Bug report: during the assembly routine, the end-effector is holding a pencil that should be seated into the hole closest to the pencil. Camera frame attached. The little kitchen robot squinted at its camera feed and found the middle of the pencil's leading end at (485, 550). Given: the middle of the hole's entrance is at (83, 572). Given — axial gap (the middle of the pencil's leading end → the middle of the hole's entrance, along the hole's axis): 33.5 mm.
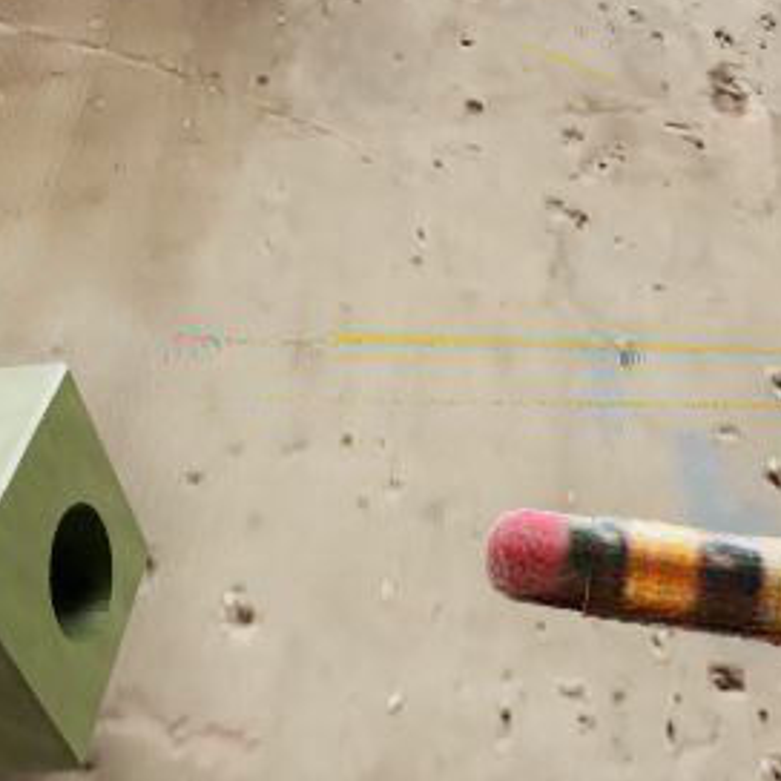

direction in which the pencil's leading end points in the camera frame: [-0.98, -0.12, 0.16]
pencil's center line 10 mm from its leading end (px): (615, 568)
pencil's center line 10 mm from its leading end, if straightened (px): (615, 542)
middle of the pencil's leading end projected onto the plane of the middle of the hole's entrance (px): (81, 575)
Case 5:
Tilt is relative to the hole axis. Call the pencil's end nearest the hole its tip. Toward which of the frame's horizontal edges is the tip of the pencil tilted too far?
Toward the top edge
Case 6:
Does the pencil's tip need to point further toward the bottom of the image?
Yes
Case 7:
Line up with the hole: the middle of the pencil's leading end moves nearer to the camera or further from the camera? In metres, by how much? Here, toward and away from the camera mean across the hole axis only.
0.0004 m further
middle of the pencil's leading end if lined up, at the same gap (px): (485, 546)
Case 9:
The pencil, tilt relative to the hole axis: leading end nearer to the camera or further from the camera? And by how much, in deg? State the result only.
0°
